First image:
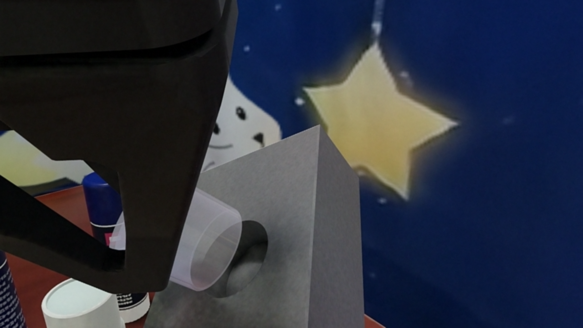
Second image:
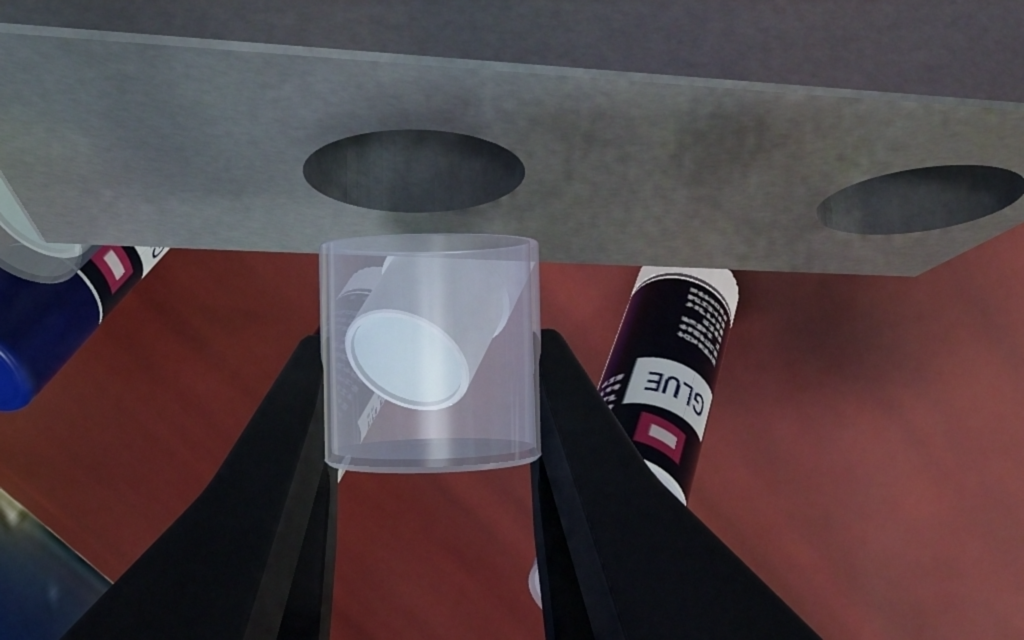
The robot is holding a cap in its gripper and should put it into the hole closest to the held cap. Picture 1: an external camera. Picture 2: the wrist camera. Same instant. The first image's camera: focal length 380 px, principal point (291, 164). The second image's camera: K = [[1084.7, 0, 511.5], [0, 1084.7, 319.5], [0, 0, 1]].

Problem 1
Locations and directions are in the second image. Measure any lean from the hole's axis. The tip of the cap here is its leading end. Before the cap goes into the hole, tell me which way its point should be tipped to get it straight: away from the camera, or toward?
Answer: Away
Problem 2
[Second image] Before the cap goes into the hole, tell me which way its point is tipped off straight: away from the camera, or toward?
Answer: Toward
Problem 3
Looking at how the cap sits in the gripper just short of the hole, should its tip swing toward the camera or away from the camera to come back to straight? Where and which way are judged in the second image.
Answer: Its tip should swing 13° away from the camera.
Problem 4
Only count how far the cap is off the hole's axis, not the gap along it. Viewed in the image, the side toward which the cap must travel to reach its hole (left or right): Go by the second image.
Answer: Left
